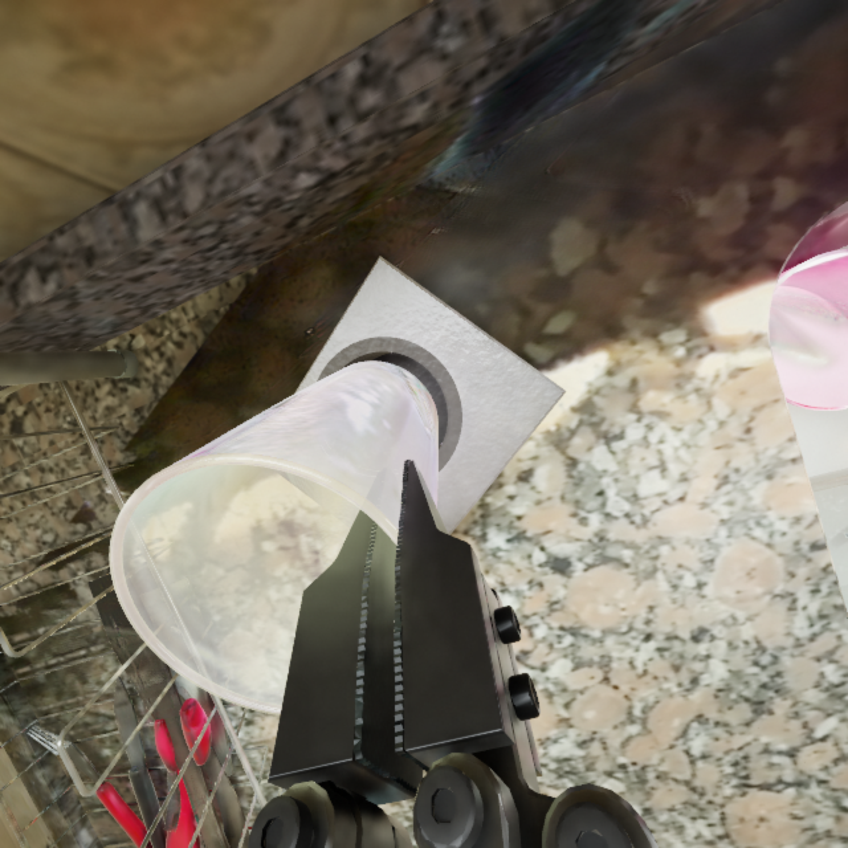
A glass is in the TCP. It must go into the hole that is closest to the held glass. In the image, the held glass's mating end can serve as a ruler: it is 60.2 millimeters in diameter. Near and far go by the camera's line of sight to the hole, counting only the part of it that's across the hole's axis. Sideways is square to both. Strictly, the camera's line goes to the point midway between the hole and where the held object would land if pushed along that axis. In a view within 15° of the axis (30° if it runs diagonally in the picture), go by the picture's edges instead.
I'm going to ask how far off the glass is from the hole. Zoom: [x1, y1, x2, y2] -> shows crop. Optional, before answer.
[130, 290, 490, 650]
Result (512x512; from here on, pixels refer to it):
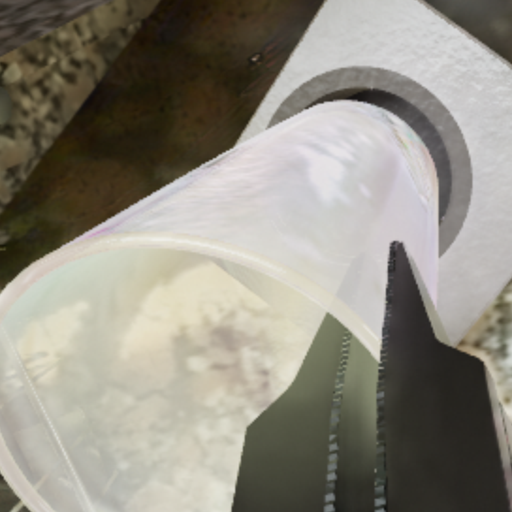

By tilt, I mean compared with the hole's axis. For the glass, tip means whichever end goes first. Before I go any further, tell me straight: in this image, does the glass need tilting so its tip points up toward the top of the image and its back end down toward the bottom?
No

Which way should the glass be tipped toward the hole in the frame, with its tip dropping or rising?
dropping
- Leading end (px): [352, 183]
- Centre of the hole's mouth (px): [361, 179]
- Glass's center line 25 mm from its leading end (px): [334, 214]
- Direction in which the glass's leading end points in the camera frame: [0.11, -0.36, 0.93]
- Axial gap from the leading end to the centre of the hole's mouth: 12.3 mm
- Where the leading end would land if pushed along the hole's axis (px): [362, 178]
